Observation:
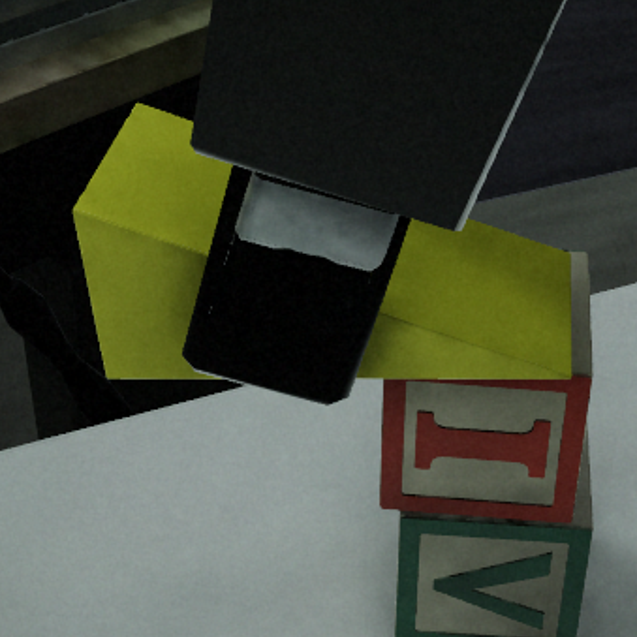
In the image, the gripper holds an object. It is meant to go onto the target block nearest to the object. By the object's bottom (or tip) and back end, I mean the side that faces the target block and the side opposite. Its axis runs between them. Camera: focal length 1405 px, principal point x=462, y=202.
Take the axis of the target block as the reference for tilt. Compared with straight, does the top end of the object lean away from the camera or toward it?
away
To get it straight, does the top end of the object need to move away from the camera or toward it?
Toward
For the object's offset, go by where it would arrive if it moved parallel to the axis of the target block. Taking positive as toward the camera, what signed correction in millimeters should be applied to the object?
-13.2 mm
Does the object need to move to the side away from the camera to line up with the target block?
Yes
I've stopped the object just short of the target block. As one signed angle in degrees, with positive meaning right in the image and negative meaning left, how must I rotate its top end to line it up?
6.3°
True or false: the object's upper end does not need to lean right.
false
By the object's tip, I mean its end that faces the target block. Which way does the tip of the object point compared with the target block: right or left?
Right
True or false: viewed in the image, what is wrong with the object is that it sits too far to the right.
False
